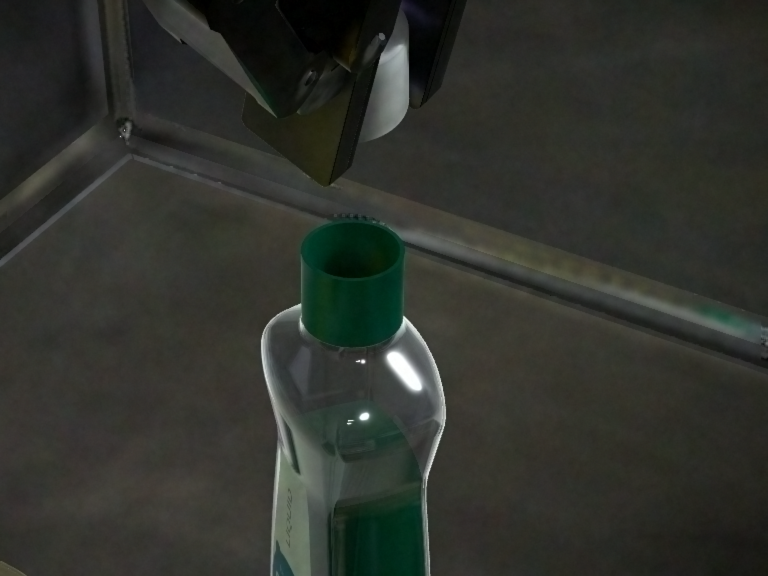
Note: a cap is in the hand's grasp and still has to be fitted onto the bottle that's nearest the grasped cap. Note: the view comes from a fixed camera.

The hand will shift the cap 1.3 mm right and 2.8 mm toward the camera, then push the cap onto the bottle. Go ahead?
Not yet. Tilt the cap's tail end 12° away from the camera, pivoting on its bottom. Then make that move, and slide it straight on.
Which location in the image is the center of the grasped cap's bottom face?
(347, 100)
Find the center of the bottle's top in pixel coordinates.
(352, 249)
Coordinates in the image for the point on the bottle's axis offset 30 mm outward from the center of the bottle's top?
(354, 118)
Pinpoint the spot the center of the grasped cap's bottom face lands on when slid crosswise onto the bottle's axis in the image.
(354, 108)
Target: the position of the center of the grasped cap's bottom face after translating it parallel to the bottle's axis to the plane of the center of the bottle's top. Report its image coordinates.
(346, 241)
